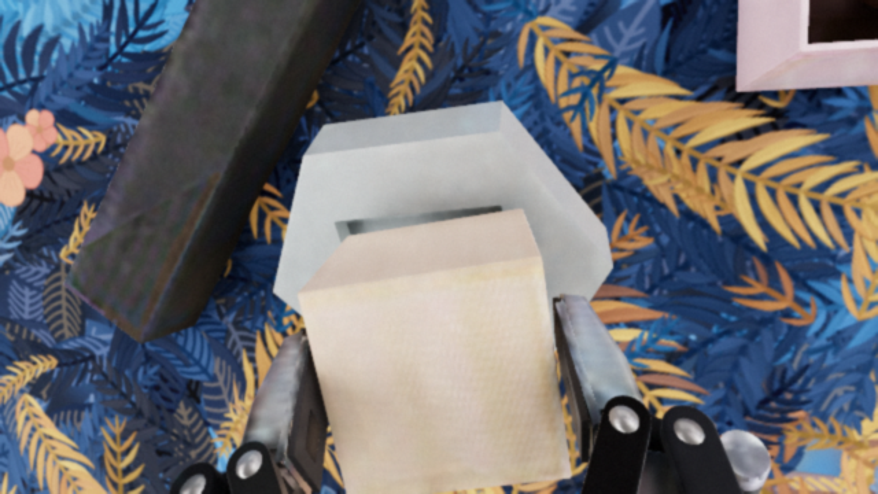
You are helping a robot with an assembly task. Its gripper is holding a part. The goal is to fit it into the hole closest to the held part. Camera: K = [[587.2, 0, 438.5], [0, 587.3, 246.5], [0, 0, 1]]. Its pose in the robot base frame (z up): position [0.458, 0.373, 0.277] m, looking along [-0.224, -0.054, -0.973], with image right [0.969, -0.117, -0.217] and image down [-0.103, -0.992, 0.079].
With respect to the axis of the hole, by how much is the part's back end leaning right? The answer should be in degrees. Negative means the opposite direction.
0
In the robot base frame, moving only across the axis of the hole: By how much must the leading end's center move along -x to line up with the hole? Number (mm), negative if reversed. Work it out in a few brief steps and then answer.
Move right ≈ -7.4 mm, along [0.94, -0.30, -0.18]
Move farther from the camera ≈ 7.6 mm, along [-0.35, -0.80, -0.49]
x: -7.4 × 0.94 + 7.6 × -0.35 = -9.6 mm
Answer: 9.6
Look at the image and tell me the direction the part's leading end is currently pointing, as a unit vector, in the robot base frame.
[-0.13, 0.20, -0.97]
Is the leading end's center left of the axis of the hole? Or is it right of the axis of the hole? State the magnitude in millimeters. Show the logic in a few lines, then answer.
Leading end at (448, 306), hole at (432, 281)
Gap along the axis ≈ 20.1 mm
Pushed straight in, it lands at (454, 269)
Its miss has a component of 19.8 px right
Scale that way ≈ 2.66 px/mm
Offset = 19.8 / 2.66 = 7.4 mm
Answer: right, 7.4 mm
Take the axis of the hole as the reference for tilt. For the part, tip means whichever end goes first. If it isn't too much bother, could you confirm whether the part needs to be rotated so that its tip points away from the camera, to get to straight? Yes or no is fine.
No
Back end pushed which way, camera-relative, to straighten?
Away from the camera.
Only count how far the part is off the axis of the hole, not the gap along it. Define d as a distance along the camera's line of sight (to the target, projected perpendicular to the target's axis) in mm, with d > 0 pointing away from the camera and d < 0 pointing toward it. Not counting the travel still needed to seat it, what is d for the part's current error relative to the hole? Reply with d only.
-7.6
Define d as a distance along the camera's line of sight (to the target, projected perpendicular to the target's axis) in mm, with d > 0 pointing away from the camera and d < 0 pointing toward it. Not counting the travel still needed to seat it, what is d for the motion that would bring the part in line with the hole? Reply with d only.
7.6
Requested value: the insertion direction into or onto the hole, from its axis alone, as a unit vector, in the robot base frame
[0.00, 0.53, -0.85]
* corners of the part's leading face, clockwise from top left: (346, 235), (522, 207), (546, 373), (381, 394)
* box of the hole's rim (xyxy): [333, 205, 521, 343]
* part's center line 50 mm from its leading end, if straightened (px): (428, 427)
